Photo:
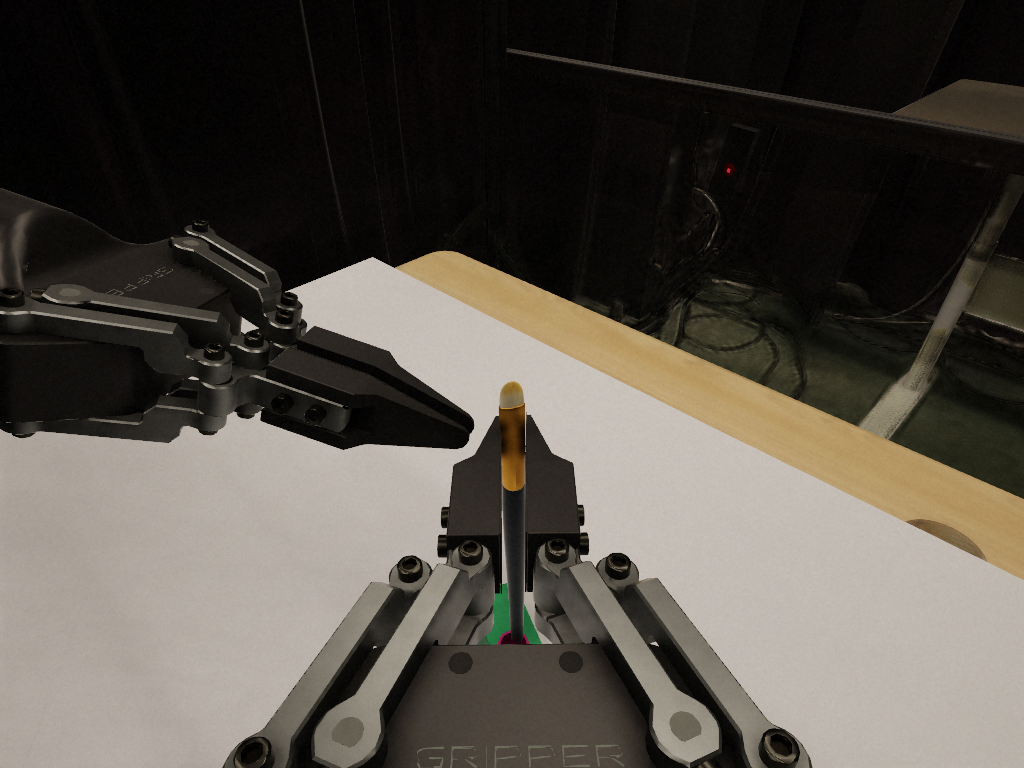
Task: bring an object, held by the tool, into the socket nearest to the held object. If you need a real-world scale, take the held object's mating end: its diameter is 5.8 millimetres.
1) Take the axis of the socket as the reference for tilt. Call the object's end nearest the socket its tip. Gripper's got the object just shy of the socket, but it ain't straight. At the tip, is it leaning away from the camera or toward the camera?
Away
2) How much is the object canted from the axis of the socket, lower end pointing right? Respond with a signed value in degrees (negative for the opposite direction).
1
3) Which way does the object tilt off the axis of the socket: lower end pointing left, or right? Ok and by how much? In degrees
1° right
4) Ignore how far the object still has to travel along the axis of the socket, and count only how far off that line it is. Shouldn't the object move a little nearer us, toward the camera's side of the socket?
Yes
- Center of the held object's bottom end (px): [517, 637]
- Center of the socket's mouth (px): [513, 644]
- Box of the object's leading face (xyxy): [511, 631, 523, 643]
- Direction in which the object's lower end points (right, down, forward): [0.02, 0.74, 0.67]
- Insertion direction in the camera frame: [0.00, 0.80, 0.60]
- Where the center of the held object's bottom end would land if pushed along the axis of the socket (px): [517, 639]
